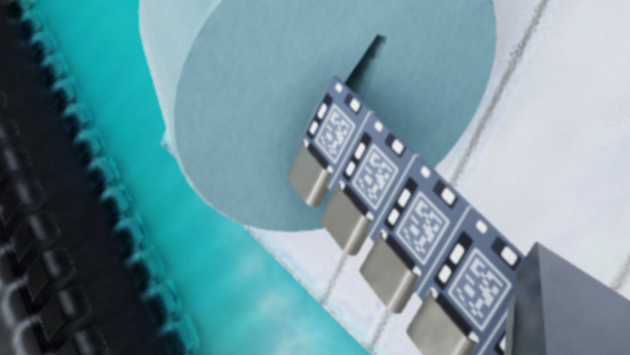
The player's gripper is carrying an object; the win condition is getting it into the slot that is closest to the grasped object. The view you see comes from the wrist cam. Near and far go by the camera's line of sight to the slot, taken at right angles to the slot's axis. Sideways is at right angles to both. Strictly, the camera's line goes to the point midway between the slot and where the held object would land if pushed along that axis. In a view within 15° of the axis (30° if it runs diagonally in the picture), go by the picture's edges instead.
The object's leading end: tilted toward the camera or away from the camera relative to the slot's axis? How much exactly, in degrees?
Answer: toward, 10 degrees
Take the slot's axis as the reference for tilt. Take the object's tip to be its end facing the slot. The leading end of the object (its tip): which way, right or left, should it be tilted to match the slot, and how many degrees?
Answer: Right, 7°
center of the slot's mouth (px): [353, 91]
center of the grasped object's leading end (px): [309, 122]
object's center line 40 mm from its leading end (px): [478, 304]
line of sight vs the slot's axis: 42 degrees
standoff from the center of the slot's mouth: 3.1 mm
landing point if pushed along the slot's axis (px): [303, 113]
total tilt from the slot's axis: 12 degrees
